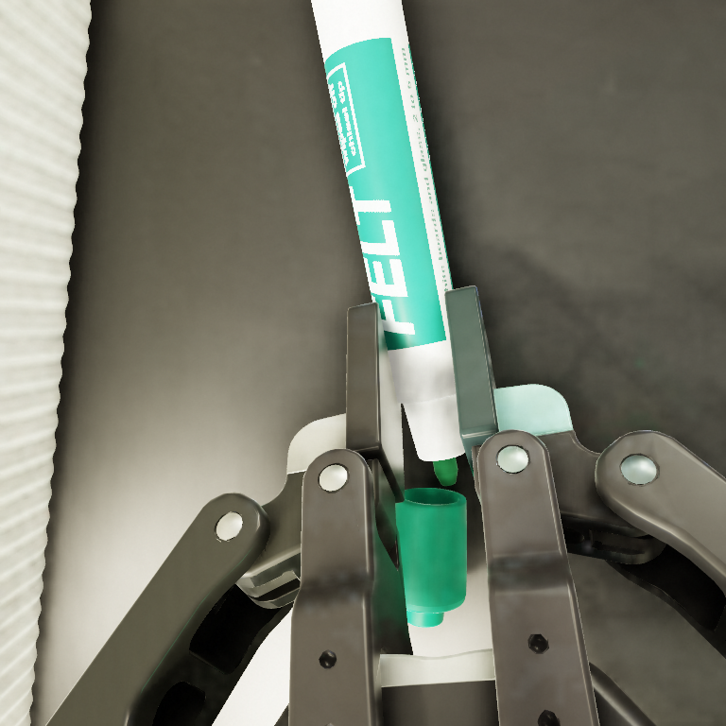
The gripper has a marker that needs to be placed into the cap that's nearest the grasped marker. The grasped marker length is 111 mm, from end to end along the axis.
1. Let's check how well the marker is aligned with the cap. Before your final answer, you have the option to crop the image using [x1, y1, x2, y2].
[250, 290, 510, 550]
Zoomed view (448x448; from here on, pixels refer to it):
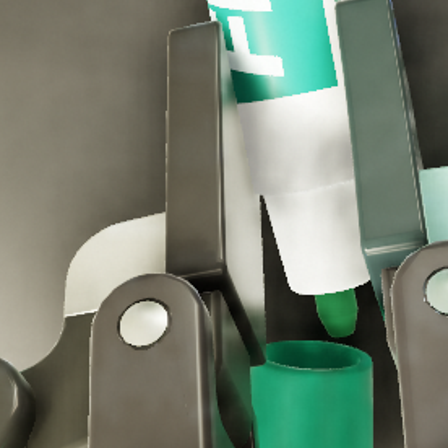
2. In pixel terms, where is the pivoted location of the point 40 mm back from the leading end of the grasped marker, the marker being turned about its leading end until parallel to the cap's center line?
[358, 27]
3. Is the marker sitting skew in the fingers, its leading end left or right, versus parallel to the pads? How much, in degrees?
0°
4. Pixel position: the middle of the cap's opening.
[312, 355]
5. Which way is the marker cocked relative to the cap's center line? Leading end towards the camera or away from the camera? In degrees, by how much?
Away, 3°
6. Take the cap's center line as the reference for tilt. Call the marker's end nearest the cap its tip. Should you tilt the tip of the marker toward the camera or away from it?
toward
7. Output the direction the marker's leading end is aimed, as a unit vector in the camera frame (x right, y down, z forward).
[0.20, 0.98, 0.09]
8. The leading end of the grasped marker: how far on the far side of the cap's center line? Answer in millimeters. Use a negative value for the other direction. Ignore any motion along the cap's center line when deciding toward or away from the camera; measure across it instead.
-1.5
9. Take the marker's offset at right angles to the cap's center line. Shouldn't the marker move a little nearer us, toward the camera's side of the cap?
No
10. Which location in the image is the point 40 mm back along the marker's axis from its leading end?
[284, 32]
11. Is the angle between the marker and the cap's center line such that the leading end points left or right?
Right
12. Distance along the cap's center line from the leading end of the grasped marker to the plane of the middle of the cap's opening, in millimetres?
3.5 mm
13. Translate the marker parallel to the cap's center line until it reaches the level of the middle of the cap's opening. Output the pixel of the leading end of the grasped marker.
[340, 360]
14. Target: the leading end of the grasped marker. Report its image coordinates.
[342, 334]
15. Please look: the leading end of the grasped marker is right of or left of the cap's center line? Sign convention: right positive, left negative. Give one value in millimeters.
3.8
